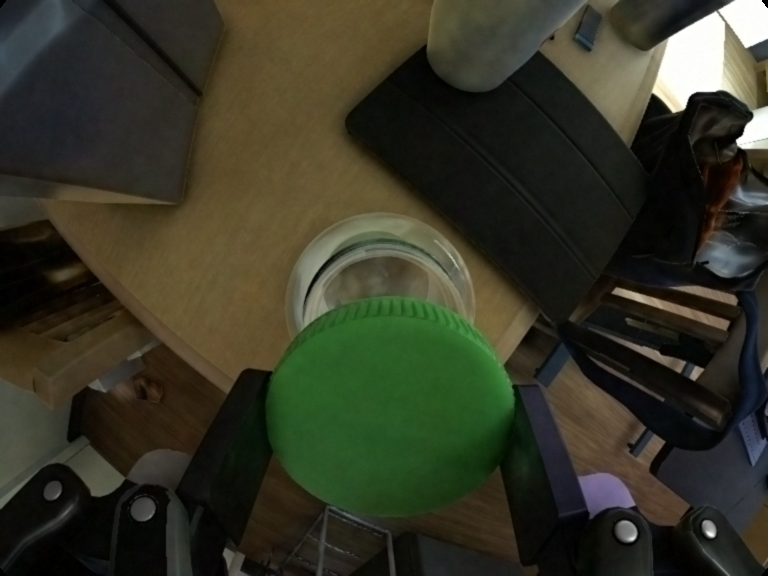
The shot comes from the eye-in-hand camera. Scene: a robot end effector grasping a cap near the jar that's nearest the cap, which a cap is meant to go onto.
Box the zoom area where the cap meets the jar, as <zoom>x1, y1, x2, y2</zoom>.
<zoom>190, 106, 660, 576</zoom>
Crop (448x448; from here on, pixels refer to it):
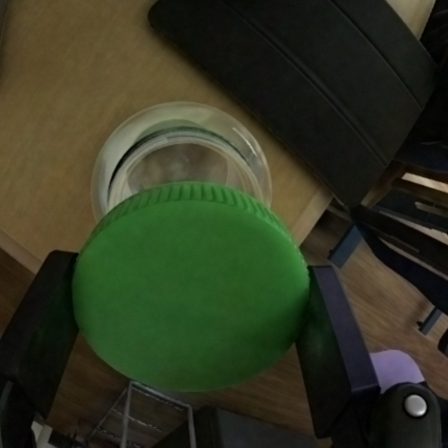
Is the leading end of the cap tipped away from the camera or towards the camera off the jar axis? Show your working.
Leading end at (190, 290)
10 mm back along its center line: (190, 313)
If it were straight, that would be at (193, 309)
The difference has a component of 2.8 px away from the camera
At about 3.5 px/mm, that's 2.8 / 3.5 = 0.8 mm
Its rear end leans asin(0.8 / 10) = 5° that way, so its leading end points towards the camera
Answer: Towards
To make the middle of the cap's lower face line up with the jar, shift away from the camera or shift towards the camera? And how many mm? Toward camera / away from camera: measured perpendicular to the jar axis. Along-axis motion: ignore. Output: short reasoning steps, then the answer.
Leading end at (190, 290), jar at (187, 219)
Gap along the axis ≈ 14.6 mm
Pushed straight on, it lands at (187, 269)
Its miss has a component of 49.1 px away from the camera
Scale that way ≈ 3.11 px/mm
Offset = 49.1 / 3.11 = 15.8 mm
Answer: 15.8 mm towards
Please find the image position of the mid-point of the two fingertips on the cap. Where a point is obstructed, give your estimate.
(190, 281)
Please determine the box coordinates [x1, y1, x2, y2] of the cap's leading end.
[82, 181, 299, 366]
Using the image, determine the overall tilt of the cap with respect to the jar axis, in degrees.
7
